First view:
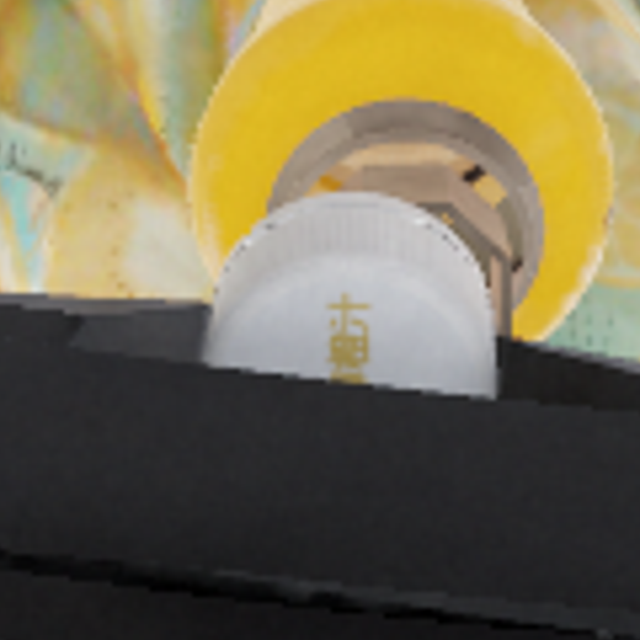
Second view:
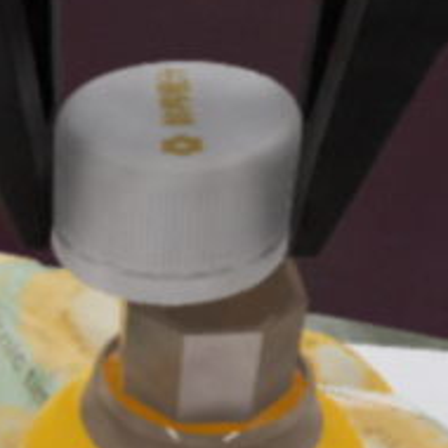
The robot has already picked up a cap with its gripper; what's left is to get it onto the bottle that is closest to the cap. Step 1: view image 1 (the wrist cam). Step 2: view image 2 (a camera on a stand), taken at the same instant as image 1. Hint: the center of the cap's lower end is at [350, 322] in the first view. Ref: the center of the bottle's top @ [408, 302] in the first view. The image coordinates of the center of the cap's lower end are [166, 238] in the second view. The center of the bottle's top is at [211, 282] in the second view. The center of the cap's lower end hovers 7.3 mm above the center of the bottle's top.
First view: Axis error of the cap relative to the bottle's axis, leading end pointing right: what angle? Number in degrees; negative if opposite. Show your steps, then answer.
Leading end at [350, 322]
10 mm back along its center line: [349, 361]
If it were straight, that would be at [349, 359]
The difference has a component of 0.1 px left
At about 9.51 px/mm, that's 0.1 / 9.51 = 0.0 mm
Its tail end leans asin(0.0 / 10) = 0° that way
Answer: 0

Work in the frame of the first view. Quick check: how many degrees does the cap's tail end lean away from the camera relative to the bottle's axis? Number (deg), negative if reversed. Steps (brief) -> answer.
If it were straight, the cap would be seen about 23° from end-on
It's seen about 24° from end-on
Its tail end leans 24 - 23 = 1° away from the camera, so its leading end points towards the camera
Answer: 1

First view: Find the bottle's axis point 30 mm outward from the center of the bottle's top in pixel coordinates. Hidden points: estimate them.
[415, 416]

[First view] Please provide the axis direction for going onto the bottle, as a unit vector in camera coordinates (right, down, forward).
[-0.03, -0.32, 0.95]

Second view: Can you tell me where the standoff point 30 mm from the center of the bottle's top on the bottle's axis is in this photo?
[234, 78]

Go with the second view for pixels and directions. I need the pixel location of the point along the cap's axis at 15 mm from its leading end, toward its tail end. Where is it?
[173, 139]

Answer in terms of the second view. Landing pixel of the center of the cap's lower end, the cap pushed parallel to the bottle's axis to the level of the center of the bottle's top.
[162, 281]

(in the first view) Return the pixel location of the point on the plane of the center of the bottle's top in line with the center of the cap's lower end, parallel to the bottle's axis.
[351, 298]
